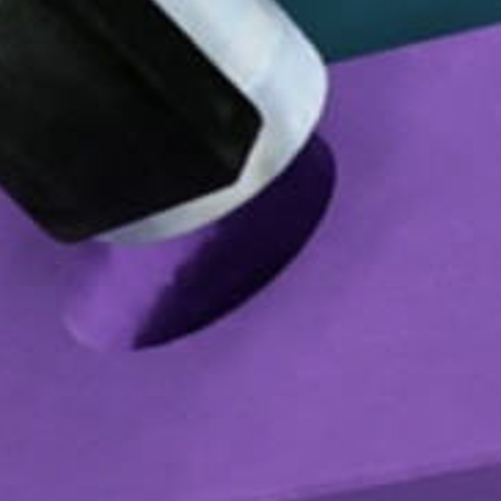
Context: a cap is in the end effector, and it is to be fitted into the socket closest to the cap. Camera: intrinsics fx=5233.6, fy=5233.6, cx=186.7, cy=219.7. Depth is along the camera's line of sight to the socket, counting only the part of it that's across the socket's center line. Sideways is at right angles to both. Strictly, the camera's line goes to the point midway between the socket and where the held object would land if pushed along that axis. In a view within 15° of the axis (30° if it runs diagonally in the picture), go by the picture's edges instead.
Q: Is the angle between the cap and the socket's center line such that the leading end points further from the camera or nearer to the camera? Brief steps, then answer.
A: Leading end at (200, 143)
10 mm back along its center line: (142, 59)
If it were straight, that would be at (138, 59)
The difference has a component of 2.2 px nearer to the camera
At about 5.7 px/mm, that's 2.2 / 5.7 = 0.4 mm
Its tail end leans asin(0.4 / 10) = 2° that way, so its leading end points further from the camera
Final answer: further
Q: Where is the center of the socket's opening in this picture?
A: (197, 235)
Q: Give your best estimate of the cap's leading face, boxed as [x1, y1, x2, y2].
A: [71, 41, 330, 249]
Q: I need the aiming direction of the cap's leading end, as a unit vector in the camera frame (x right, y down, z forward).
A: [0.48, 0.69, 0.53]
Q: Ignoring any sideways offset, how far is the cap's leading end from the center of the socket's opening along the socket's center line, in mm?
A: 7.9 mm
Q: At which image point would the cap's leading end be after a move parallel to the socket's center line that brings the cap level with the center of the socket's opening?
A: (248, 207)
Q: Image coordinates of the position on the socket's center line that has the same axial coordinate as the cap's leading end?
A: (149, 171)
